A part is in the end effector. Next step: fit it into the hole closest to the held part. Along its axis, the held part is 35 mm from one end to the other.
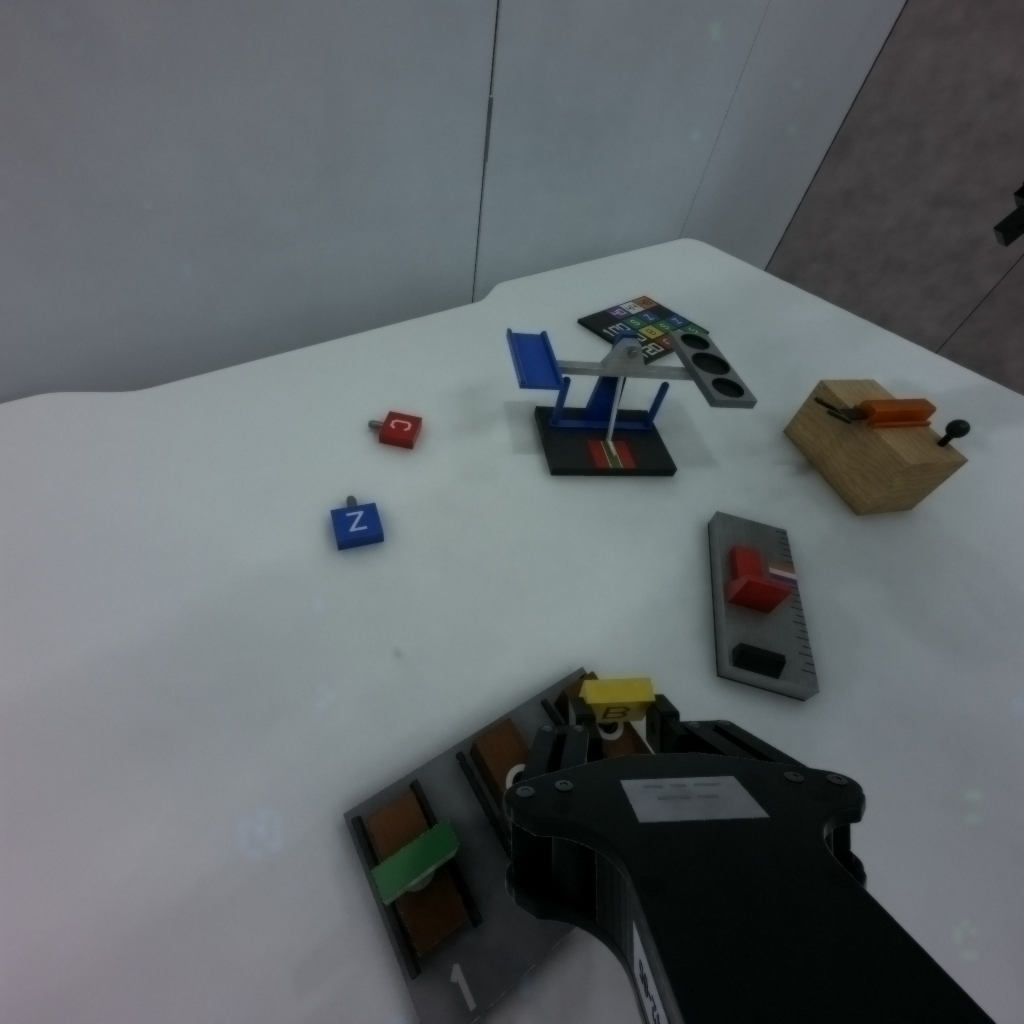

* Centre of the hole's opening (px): (608, 723)
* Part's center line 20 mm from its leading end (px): (612, 703)
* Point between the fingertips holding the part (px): (615, 718)
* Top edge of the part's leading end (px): (604, 713)
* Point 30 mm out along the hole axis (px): (631, 697)
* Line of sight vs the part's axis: 19.9°
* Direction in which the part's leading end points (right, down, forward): [-0.01, 0.65, 0.76]
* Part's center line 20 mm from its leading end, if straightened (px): (620, 703)

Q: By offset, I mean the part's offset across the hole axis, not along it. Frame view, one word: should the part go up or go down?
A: down

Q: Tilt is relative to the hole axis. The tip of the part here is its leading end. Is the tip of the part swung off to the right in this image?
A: Yes.

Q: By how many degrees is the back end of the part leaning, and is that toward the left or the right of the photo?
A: 8.6°, toward the left.
